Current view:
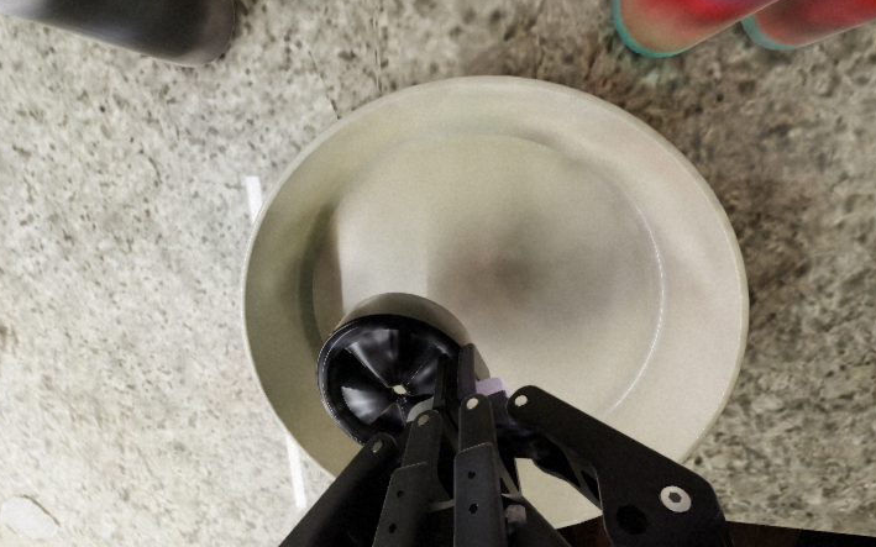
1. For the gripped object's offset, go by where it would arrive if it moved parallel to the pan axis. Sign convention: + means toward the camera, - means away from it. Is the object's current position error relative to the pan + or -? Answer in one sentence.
The error is -.
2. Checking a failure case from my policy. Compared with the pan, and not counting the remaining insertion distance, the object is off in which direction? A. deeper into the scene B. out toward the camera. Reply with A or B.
A
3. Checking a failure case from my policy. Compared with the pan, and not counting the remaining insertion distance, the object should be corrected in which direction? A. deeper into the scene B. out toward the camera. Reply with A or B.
B
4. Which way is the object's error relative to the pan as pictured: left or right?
Left
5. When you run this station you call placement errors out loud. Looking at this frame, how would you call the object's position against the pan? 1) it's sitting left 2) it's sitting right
1
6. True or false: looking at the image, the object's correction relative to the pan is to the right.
True
